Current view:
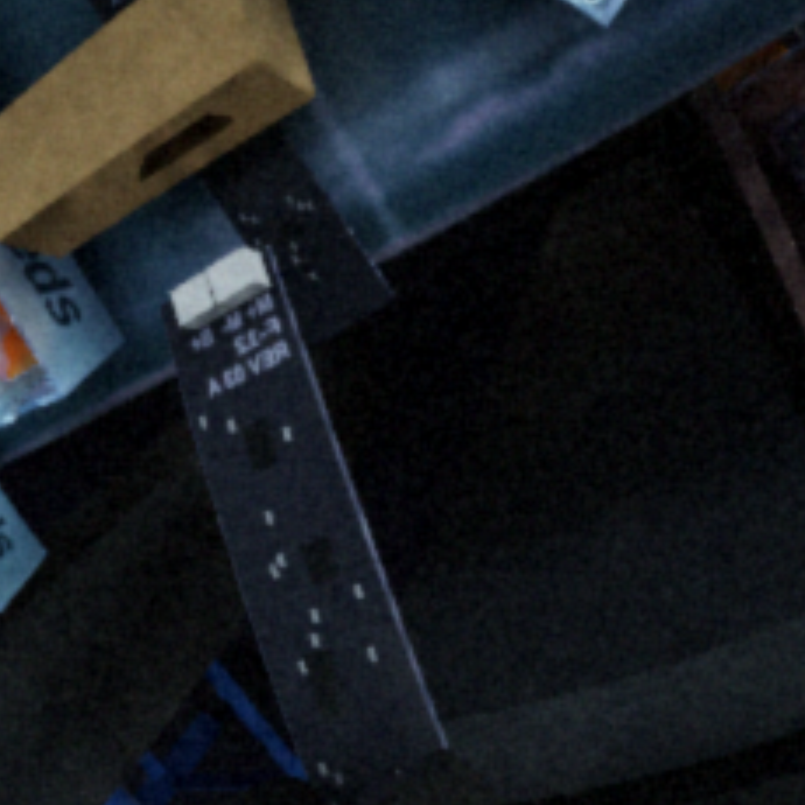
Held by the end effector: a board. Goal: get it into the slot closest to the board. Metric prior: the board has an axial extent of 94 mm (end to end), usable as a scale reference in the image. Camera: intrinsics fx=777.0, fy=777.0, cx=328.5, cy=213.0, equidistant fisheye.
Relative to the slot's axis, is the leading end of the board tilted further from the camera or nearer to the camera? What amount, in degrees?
2 deg further
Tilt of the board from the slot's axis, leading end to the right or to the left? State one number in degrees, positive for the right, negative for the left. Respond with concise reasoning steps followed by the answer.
Leading end at (202, 273)
50 mm back along its center line: (320, 647)
If it were straight, that would be at (297, 652)
The difference has a component of 23.2 px to the right
At about 8.54 px/mm, that's 23.2 / 8.54 = 2.7 mm
Its back end leans asin(2.7 / 50) = 3° that way, so its leading end points to the left
=> -3
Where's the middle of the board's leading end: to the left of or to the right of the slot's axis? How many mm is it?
0.0 mm
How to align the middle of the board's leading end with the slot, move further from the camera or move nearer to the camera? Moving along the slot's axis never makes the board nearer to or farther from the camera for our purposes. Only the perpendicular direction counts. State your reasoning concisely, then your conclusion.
Leading end at (202, 273), slot at (176, 147)
Gap along the axis ≈ 23.9 mm
Pushed straight in, it lands at (172, 126)
Its miss has a component of 21.6 px nearer to the camera
Scale that way ≈ 3.61 px/mm
Offset = 21.6 / 3.61 = 6.0 mm
=> Further
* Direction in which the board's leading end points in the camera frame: [-0.32, -0.84, 0.43]
